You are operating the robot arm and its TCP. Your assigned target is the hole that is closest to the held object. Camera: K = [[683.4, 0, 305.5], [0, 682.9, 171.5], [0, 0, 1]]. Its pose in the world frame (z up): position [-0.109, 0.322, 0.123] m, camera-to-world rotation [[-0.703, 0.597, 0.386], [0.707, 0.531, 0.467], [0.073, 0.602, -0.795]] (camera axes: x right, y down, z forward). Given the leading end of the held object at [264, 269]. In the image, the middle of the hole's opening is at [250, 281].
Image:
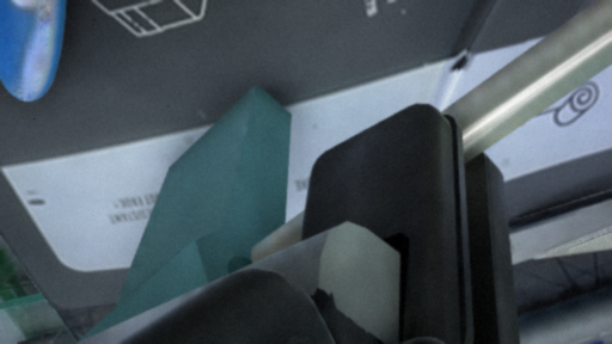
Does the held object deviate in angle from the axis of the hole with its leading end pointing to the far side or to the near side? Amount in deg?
Near side, 4°
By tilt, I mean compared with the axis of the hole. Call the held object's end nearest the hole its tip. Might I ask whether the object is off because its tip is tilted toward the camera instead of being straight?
Yes
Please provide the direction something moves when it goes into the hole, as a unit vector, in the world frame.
[1.00, 0.00, 0.00]
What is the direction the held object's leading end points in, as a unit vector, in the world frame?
[1.00, -0.09, 0.02]
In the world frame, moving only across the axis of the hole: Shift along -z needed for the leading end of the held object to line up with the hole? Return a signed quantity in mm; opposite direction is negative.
-0.4
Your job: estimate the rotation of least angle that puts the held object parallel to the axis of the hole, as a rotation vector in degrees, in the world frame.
[0, 1, 5]
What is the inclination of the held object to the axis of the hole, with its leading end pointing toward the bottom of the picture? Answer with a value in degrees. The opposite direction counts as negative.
-3
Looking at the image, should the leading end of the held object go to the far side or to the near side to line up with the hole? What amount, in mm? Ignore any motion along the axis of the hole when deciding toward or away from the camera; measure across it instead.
Near side, 0.4 mm
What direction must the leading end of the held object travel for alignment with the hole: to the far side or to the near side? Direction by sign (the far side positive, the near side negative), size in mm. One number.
-0.4
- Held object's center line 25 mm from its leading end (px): [392, 180]
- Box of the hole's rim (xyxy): [227, 255, 272, 307]
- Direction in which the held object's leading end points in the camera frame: [-0.76, 0.56, 0.33]
